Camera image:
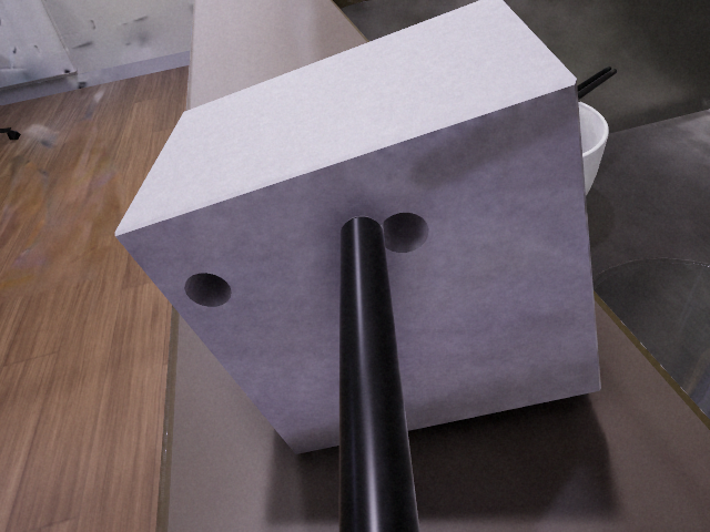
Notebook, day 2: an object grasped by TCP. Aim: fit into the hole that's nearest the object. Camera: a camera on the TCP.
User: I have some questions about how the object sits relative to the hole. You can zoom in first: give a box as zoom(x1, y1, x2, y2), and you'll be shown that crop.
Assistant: zoom(140, 70, 540, 470)
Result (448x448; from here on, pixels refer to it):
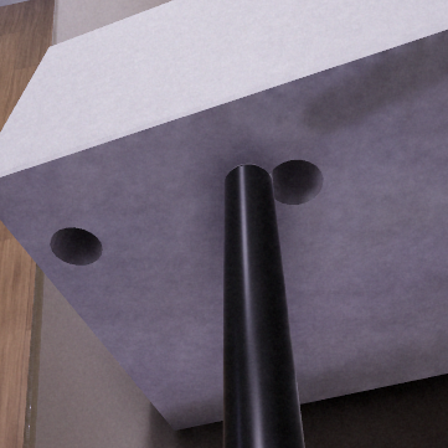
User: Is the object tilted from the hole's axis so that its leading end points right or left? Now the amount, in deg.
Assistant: 0°
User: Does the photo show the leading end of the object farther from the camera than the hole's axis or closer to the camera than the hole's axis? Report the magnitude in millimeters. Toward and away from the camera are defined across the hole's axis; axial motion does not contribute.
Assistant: Closer, 4 mm
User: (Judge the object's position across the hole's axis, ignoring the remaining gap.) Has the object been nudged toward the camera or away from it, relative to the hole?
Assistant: Toward it
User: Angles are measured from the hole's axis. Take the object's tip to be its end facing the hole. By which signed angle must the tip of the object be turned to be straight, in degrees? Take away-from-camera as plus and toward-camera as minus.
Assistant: +3°
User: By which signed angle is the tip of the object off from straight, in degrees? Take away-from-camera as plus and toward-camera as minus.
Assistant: -3°
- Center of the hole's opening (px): (295, 183)
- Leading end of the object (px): (247, 178)
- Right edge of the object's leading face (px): (271, 175)
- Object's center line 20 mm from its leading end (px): (258, 358)
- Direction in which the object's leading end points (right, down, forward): [-0.03, -0.68, 0.74]
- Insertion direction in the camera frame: [-0.02, -0.64, 0.76]
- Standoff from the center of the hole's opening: 4 mm
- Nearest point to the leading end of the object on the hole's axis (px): (299, 209)
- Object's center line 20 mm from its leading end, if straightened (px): (255, 351)
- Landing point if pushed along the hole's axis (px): (246, 152)
